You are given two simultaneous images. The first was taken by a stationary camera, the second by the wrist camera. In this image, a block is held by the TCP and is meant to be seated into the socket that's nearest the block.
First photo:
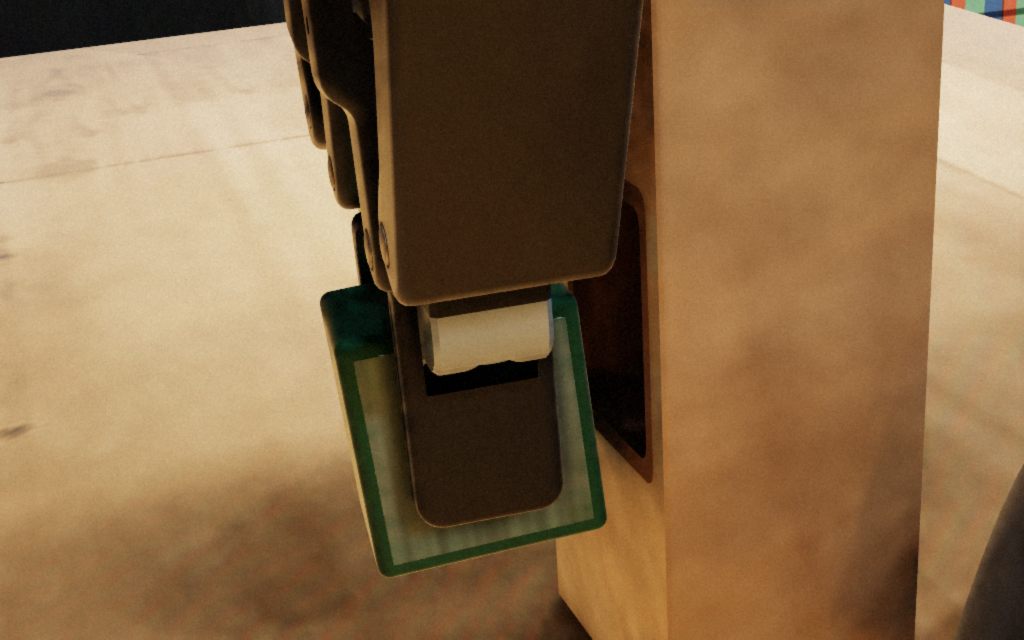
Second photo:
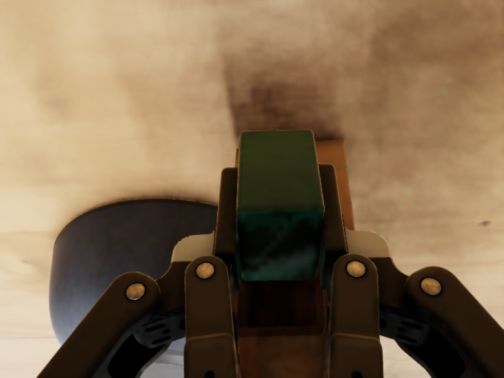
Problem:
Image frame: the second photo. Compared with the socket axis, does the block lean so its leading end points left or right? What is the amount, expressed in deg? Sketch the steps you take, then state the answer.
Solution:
Leading end at [277, 238]
30 mm back along its center line: [278, 179]
If it were straight, that would be at [265, 184]
The difference has a component of 13.3 px right
At about 3.08 px/mm, that's 13.3 / 3.08 = 4.3 mm
Its back end leans asin(4.3 / 30) = 8° that way, so its leading end points left
So: Left, 8°
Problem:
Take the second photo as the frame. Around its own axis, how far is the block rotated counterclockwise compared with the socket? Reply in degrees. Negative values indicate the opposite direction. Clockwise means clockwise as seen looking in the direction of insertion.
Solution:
3
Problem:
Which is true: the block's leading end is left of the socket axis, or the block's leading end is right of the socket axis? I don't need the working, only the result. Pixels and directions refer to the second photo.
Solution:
Right
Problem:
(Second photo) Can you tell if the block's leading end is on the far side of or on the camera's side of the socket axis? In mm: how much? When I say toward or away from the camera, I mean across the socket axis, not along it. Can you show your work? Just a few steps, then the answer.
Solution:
The second photo: leading end at [277, 238], socket at [276, 273]
The first photo: leading end at [574, 384], socket at [606, 309]
Let g be the gap along the axis, d the offset away from the second photo's camera, and s the offset to the right in the second photo
s ≈ 3.2 mm
In the second photo it looks 12.7 mm out along the axis: 0.53 g + 0.85 d - 0.02 s = 12.7
In the first photo it looks 7.2 mm out along the axis: 0.94 g + 0.08 d + 0.34 s = 7.2
Solving: g = 5.5 mm, d = 11.6 mm
So: Far side, 11.6 mm
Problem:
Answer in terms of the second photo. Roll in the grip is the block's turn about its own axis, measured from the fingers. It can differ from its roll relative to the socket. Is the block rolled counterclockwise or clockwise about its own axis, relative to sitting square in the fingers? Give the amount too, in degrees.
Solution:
Counterclockwise, 1°
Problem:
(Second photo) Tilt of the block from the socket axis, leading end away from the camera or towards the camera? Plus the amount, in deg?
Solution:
Towards, 3°
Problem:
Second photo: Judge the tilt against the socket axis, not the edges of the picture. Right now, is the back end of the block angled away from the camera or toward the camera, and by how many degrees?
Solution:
Away from the camera, 3 degrees
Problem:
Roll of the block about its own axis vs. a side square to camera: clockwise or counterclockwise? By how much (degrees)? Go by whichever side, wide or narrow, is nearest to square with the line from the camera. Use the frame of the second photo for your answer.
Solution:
Counterclockwise, 2°
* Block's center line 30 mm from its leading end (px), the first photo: [386, 426]
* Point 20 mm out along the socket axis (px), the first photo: [483, 334]
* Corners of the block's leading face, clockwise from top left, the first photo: [538, 245], [578, 294], [611, 530], [570, 461]
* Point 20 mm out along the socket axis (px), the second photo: [269, 242]
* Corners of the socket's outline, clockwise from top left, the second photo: [243, 231], [312, 226], [317, 325], [236, 327]
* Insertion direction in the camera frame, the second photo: [0.17, 0.66, 0.73]
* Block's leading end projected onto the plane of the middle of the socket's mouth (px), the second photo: [279, 246]
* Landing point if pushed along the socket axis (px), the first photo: [606, 377]
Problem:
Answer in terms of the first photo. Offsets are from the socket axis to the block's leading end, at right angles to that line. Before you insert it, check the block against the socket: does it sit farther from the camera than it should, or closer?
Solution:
Farther
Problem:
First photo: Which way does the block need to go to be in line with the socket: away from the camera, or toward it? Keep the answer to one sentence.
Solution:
It needs to go toward the camera.
